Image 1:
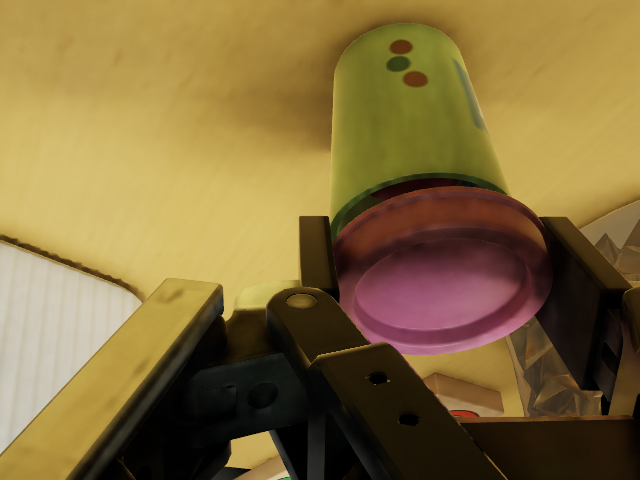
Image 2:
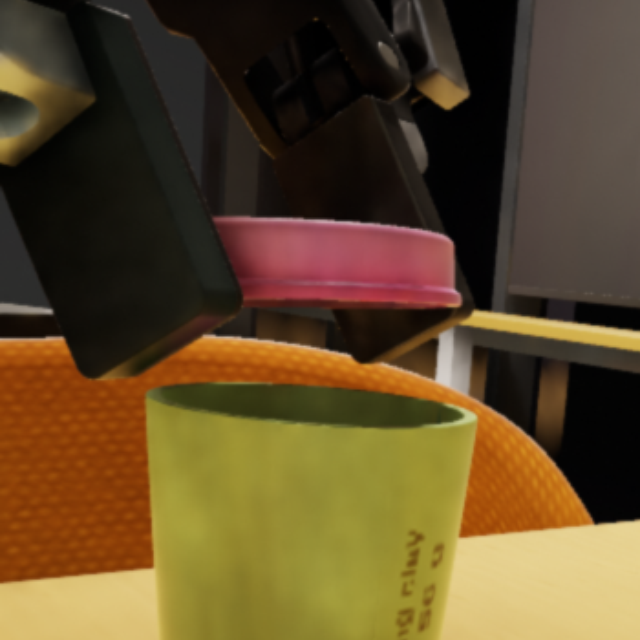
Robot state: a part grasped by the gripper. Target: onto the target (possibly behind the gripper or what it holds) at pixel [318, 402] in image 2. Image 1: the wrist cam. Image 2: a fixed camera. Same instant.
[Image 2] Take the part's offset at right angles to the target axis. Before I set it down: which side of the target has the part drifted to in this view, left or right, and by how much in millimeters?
Left, 5 millimeters

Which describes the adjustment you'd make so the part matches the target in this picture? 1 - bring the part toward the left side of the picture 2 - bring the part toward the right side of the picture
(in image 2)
2

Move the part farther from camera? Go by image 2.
No

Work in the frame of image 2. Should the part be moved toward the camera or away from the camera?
toward the camera

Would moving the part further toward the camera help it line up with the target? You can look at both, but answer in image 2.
Yes

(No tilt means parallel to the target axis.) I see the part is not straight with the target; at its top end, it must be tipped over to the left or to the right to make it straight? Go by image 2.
It must be tipped to the right.

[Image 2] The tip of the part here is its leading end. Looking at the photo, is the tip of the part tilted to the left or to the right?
To the right.

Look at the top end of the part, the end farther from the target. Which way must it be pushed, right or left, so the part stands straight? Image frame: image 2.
Right

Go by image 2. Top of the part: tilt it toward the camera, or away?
Toward

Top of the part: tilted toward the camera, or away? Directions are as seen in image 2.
Away

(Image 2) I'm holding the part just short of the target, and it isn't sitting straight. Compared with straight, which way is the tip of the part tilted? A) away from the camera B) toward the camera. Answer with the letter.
B
